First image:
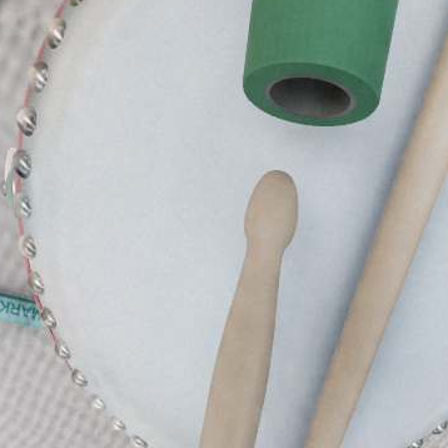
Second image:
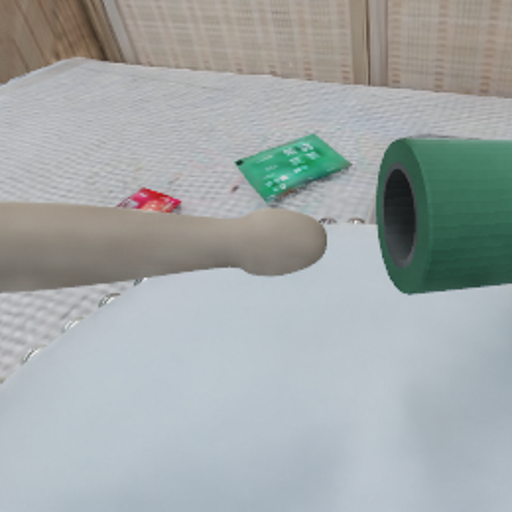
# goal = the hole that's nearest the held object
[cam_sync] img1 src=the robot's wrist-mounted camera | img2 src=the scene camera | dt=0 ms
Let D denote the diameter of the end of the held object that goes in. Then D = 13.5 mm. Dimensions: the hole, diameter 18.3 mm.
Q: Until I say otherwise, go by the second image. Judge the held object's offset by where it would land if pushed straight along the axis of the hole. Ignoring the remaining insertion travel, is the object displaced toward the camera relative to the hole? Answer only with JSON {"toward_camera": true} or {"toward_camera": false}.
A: {"toward_camera": false}
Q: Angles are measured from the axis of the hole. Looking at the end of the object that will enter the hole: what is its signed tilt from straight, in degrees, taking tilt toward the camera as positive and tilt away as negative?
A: 2.0°
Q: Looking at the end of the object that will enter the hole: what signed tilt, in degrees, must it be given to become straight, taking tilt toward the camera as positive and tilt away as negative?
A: -2.0°
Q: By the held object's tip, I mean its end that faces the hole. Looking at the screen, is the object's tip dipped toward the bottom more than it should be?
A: Yes
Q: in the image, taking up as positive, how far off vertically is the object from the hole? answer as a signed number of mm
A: -5 mm
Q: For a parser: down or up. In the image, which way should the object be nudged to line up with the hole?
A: up
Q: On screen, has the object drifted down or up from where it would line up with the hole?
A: Down
